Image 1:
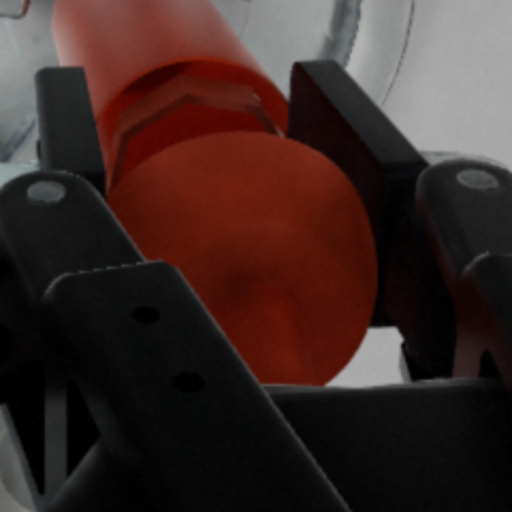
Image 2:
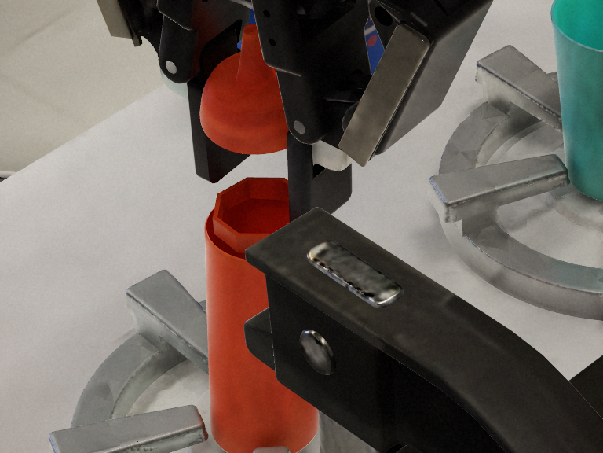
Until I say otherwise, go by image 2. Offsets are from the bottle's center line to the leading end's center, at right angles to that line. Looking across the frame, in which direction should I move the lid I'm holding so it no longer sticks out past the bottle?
To the left.
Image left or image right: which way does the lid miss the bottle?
Image right
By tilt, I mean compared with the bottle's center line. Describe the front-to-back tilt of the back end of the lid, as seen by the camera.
Leaning toward the camera
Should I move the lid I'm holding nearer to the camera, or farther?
I should move it nearer.
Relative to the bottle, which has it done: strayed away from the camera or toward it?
away
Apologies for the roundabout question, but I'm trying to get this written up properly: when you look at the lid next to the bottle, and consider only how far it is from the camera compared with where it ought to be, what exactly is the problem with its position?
It's too far from the camera
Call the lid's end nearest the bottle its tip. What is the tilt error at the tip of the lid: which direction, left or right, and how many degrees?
Right, 3°
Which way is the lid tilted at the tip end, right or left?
Right
